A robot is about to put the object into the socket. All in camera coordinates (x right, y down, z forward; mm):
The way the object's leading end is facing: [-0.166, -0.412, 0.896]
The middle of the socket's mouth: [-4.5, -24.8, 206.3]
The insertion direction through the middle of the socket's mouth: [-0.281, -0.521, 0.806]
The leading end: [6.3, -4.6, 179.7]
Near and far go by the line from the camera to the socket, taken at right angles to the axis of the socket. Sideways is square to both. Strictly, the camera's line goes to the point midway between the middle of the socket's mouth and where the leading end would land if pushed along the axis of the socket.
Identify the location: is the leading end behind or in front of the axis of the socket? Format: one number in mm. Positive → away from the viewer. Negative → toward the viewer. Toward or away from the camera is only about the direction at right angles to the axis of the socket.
+3
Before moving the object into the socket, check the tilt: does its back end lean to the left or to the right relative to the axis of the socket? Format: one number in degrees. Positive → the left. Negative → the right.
+2
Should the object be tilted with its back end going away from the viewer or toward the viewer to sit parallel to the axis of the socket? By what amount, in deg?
away, 10 degrees
